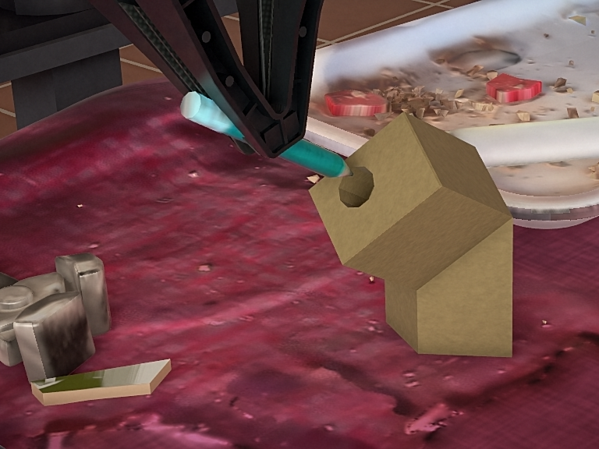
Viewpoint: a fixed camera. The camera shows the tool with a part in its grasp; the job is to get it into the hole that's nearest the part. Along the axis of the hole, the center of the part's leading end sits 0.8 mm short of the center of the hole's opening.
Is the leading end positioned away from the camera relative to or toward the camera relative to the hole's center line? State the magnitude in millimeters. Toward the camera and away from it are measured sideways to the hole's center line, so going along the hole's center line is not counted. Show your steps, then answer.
Leading end at (352, 174), hole at (356, 187)
Gap along the axis ≈ 0.8 mm
Pushed straight in, it lands at (353, 175)
Its miss has a component of 6.9 px away from the camera
Scale that way ≈ 2.74 px/mm
Offset = 6.9 / 2.74 = 2.5 mm
Final answer: away, 2.5 mm
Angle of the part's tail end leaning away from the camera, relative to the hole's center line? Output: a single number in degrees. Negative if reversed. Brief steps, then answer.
If it were straight, the part would be seen about 40° from end-on
It's seen about 41° from end-on
Its tail end leans 41 - 40 = 1° away from the camera, so its leading end points toward the camera
Final answer: +1
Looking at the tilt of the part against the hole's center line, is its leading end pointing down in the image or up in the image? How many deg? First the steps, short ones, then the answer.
Leading end at (352, 174)
50 mm back along its center line: (235, 124)
If it were straight, that would be at (237, 126)
The difference has a component of 0.9 px up in the image
At about 3.89 px/mm, that's 0.9 / 3.89 = 0.2 mm
Its tail end leans asin(0.2 / 50) = 0° that way
Final answer: 0 degrees
